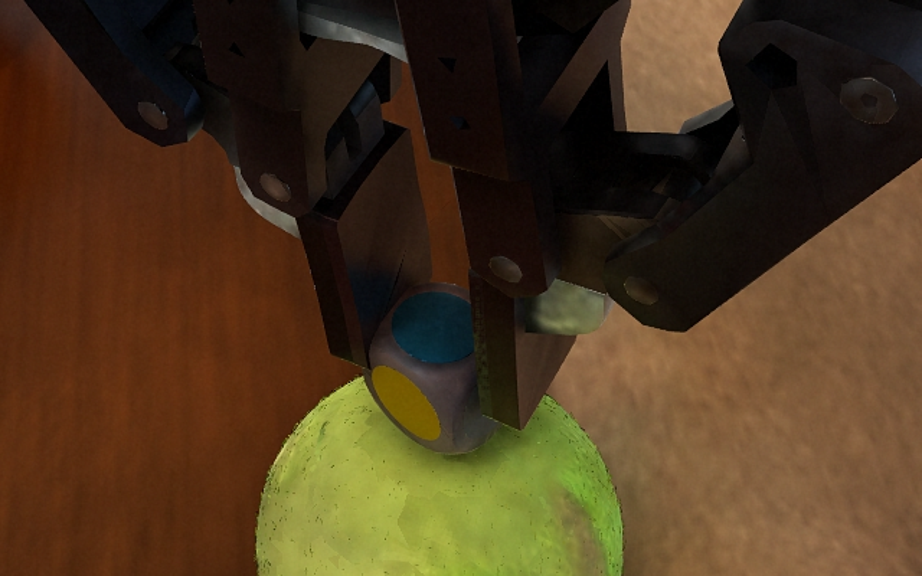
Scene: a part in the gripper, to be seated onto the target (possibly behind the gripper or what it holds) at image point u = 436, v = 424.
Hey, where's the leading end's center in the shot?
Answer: (449, 405)
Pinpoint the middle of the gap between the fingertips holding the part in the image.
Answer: (453, 348)
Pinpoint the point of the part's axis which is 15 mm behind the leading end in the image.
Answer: (446, 345)
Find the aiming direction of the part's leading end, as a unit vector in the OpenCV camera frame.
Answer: [0.03, 0.68, 0.73]
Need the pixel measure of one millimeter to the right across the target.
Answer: 6.2
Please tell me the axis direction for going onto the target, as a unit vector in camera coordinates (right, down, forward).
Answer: [0.02, 0.69, 0.72]
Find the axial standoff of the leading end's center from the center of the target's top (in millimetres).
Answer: 1.1 mm
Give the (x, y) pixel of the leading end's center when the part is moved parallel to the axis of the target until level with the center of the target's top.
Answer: (449, 409)
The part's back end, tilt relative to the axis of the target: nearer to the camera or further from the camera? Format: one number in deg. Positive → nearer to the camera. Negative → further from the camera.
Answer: 1.0
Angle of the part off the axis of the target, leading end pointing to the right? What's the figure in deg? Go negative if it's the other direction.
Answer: 0.5
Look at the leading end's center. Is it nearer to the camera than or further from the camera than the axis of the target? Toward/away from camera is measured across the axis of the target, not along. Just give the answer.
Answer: further
